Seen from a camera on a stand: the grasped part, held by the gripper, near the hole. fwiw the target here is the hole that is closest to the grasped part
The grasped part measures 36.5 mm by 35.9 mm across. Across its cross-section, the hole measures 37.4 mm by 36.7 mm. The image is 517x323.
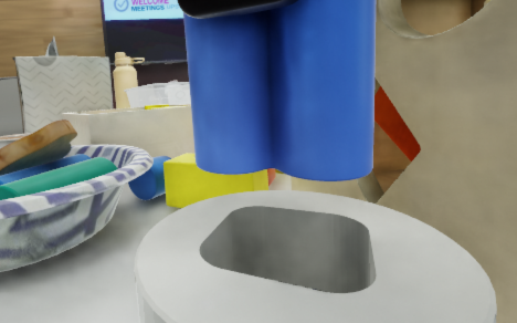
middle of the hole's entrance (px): (285, 237)
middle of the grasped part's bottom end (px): (281, 152)
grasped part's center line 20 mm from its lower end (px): (278, 68)
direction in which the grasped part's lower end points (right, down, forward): [0.08, 0.98, 0.18]
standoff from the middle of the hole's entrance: 21.1 mm
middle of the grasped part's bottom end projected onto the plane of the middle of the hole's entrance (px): (285, 236)
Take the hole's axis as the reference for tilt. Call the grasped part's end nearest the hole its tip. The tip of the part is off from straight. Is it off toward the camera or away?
away
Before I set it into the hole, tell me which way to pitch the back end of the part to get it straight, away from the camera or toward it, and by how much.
Away from the camera by 4.6°
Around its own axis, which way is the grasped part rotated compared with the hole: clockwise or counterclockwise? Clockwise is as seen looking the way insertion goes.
counterclockwise
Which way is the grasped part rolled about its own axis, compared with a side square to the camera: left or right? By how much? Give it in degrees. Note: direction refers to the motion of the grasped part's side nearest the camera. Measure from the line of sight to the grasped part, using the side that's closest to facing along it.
9.5° left
